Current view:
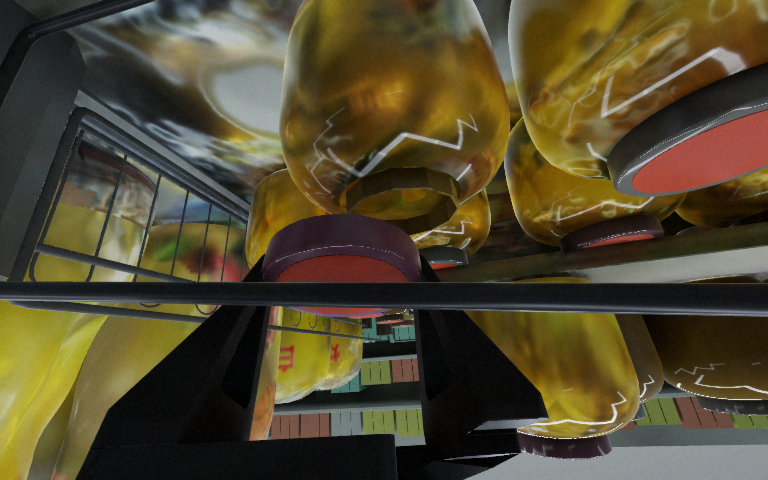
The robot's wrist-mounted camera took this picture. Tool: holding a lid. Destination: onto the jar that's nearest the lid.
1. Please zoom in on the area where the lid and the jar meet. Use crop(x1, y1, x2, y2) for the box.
crop(110, 0, 580, 470)
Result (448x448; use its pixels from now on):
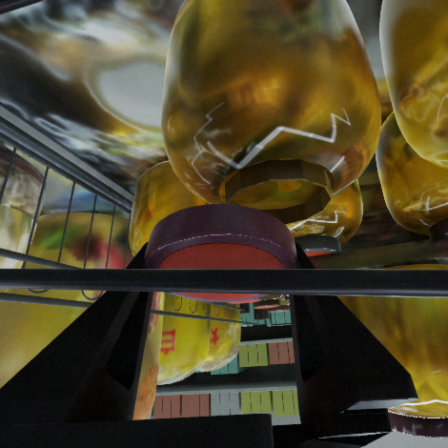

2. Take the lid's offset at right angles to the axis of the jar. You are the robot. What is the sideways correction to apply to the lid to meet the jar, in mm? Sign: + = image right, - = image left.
+31.5 mm

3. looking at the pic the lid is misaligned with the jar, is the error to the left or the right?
to the left
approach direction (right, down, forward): [-0.08, -0.93, 0.36]
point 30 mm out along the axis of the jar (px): (284, 256)
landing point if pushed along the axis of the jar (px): (222, 203)
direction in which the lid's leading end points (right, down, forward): [-0.05, -0.81, 0.58]
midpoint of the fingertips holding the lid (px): (224, 248)
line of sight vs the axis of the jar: 65.0 degrees

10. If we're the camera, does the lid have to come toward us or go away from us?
away from us

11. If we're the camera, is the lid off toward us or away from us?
toward us

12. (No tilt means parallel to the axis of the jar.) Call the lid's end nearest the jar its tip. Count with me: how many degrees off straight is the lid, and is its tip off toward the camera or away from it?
14.4 degrees, away from the camera.

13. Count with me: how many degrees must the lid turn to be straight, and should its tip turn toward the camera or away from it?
14.4 degrees, toward the camera.
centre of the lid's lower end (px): (224, 249)
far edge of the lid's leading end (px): (231, 280)
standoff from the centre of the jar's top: 26.4 mm
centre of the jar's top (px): (279, 206)

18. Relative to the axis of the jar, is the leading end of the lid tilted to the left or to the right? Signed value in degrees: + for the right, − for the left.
1.3

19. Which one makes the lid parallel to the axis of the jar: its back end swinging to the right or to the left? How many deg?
1.3 degrees right
